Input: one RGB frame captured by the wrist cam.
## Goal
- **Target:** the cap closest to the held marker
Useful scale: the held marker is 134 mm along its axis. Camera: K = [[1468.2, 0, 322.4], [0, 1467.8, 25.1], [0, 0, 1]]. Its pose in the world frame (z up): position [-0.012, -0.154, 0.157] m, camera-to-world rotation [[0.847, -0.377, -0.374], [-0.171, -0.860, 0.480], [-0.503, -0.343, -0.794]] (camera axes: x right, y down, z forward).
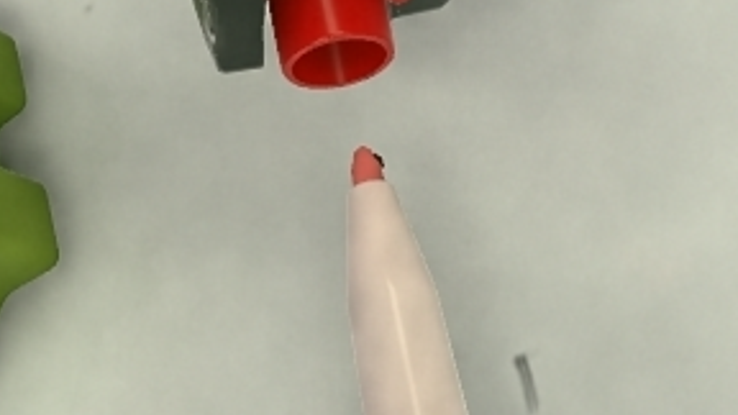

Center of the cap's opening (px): [339, 62]
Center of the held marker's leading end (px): [362, 147]
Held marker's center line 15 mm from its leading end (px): [393, 301]
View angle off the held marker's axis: 65.7 degrees
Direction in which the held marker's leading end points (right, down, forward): [-0.17, -0.86, 0.49]
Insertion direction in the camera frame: [-0.18, -0.87, 0.47]
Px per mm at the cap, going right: 11.1
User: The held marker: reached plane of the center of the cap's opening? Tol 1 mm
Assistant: No
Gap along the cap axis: 5.7 mm
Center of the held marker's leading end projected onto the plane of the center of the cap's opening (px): [351, 92]
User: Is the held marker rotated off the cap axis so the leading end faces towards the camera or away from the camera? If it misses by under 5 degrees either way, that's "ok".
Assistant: ok
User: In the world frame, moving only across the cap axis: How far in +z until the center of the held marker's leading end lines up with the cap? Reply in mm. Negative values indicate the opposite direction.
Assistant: 6.3
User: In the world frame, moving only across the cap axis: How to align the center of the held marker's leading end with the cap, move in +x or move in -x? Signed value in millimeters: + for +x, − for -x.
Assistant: 2.3
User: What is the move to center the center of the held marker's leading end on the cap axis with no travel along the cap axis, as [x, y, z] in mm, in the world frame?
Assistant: [2.3, -0.1, 6.3]
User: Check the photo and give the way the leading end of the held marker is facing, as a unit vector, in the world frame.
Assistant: [0.00, 1.00, -0.01]
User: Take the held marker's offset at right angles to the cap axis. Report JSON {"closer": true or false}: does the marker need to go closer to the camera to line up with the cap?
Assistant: {"closer": true}
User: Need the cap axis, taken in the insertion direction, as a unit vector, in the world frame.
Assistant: [0.00, 1.00, 0.02]
